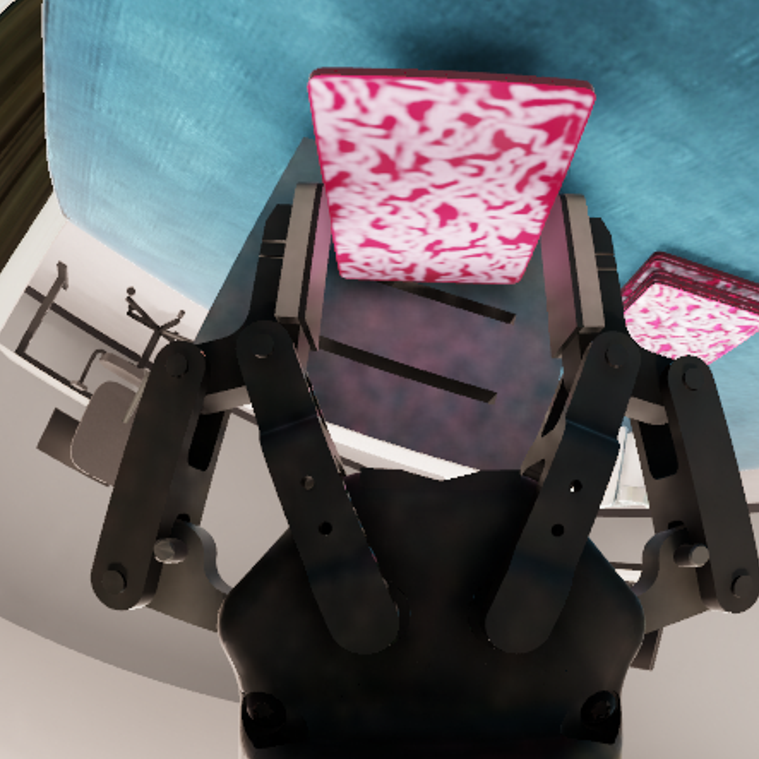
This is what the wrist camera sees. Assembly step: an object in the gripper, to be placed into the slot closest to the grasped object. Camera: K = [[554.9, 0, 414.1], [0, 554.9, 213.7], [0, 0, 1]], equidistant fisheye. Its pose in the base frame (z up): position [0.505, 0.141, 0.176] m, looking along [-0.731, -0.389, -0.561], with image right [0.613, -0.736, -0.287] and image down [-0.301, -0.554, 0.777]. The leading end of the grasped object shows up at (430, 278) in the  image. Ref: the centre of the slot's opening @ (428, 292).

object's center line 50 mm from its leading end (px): (441, 189)
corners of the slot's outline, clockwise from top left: (344, 259), (516, 314), (513, 325), (340, 269)
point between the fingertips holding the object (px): (439, 214)
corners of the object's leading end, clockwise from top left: (343, 272), (516, 278), (516, 284), (342, 278)
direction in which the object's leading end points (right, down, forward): [-0.03, 0.54, 0.84]
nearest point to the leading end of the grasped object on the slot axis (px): (430, 286)
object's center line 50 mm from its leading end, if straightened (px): (457, 187)
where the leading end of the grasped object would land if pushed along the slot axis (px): (428, 285)
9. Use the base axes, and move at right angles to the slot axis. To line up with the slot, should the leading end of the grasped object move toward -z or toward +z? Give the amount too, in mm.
+z, 3 mm
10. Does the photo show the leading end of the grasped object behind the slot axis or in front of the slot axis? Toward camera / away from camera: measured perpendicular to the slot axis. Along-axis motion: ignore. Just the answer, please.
behind
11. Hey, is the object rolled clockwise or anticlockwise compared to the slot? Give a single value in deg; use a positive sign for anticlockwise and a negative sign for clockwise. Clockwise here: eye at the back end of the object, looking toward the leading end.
+16
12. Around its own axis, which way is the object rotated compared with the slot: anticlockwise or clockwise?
anticlockwise
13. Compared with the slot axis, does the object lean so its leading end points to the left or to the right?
right
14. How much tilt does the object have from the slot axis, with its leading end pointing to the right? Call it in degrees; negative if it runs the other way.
+4
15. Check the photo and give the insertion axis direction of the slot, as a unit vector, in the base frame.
[-0.84, -0.55, 0.00]
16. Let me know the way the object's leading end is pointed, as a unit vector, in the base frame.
[-0.80, -0.60, -0.04]
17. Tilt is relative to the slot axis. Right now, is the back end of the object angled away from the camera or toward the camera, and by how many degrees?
Toward the camera, 2 degrees
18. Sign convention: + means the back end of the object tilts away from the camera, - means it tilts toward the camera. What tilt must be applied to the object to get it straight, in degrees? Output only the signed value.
+2
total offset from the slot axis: 3 mm
